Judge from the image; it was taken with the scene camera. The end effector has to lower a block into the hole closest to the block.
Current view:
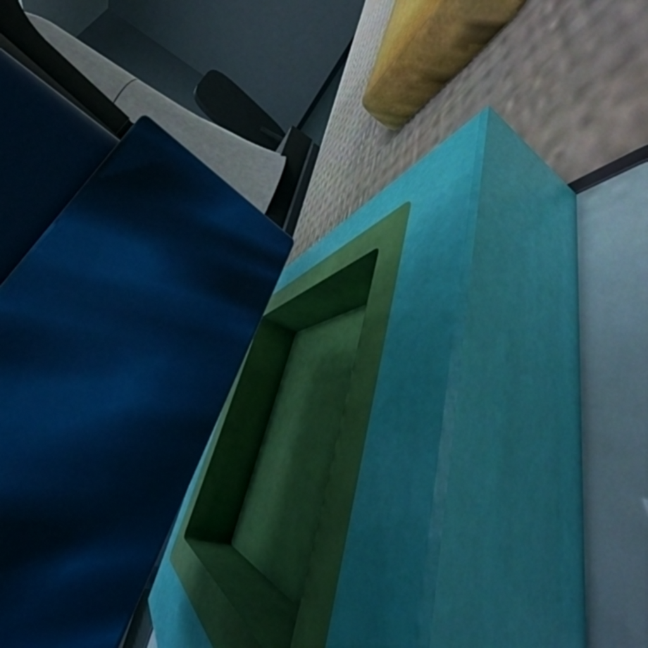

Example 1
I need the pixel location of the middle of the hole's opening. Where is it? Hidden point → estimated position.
[264, 417]
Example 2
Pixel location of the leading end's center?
[128, 433]
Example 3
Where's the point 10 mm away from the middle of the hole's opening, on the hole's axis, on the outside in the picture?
[225, 406]
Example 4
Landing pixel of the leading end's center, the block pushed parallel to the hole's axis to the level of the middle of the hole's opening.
[265, 467]
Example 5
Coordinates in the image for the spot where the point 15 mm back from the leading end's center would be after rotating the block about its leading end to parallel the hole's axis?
[31, 409]
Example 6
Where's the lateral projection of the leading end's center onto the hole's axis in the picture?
[148, 381]
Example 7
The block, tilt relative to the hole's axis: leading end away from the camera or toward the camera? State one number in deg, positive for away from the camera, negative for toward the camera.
11
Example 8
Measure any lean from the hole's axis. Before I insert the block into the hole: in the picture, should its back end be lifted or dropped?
Dropped
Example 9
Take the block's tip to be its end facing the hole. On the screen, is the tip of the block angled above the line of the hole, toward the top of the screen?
No
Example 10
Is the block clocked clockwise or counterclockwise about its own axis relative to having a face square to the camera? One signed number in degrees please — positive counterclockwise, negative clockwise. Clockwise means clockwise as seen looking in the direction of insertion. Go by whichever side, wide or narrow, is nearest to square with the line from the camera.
-2
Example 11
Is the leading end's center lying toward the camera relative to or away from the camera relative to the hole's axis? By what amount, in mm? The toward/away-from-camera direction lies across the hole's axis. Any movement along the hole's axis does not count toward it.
Toward, 10 mm
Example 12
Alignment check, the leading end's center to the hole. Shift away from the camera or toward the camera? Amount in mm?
Away, 10 mm
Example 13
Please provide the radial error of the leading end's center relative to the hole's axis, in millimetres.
14 mm
